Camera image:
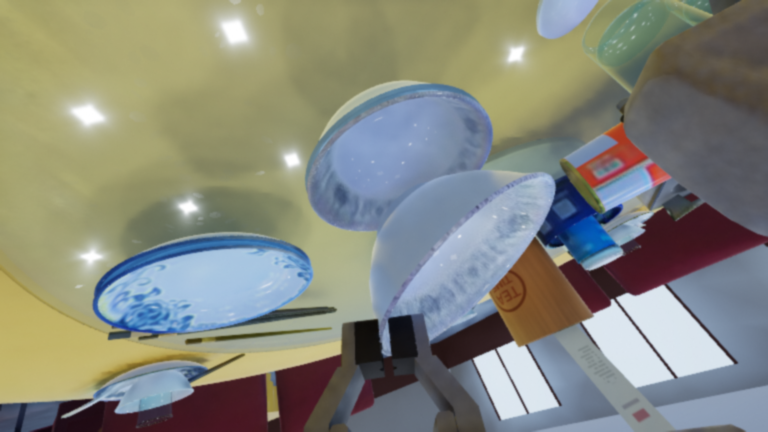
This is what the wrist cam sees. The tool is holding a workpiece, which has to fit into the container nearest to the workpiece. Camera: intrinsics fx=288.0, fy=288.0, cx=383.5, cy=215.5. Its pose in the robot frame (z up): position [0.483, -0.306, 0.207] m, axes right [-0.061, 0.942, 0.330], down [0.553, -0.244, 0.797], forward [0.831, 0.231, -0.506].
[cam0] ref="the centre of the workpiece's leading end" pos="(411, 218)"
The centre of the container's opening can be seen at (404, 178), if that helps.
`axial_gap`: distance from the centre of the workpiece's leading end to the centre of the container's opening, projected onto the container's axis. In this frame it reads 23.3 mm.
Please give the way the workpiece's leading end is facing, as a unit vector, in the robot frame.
[0.18, -0.28, -0.94]

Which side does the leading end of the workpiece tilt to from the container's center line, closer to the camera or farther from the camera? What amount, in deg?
farther, 4 deg

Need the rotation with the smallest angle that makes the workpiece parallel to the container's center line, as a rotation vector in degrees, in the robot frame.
[16, 10, 0]

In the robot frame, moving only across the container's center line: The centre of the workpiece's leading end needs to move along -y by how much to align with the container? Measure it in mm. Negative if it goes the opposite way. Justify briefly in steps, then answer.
Move right ≈ 6.8 mm, along [-0.38, 0.93, 0.00]
Move farther from the camera ≈ -5.6 mm, along [0.93, 0.38, 0.00]
y: 6.8 × 0.93 + -5.6 × 0.38 = 4.2 mm
Final answer: -4.2

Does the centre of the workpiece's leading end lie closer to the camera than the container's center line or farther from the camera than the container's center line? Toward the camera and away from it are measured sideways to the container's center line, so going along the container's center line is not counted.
farther

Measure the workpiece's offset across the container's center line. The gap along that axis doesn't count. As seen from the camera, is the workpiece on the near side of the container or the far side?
far

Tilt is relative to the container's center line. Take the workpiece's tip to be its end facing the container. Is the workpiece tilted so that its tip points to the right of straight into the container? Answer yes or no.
no

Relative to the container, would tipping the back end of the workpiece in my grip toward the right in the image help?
No

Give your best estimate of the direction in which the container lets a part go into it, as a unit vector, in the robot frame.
[0.00, 0.00, -1.00]

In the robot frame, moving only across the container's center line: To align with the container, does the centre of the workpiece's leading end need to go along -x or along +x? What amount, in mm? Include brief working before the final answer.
Move right ≈ 6.8 mm, along [-0.38, 0.93, 0.00]
Move farther from the camera ≈ -5.6 mm, along [0.93, 0.38, 0.00]
x: 6.8 × -0.38 + -5.6 × 0.93 = -7.8 mm
Final answer: -x, 7.8 mm
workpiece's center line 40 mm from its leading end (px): (461, 265)
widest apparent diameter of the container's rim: 190 px
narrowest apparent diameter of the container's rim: 113 px
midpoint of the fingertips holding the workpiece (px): (383, 321)
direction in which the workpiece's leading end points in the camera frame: [-0.58, -0.59, 0.56]
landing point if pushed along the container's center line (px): (397, 188)
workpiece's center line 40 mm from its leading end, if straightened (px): (440, 280)
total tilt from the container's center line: 19 deg
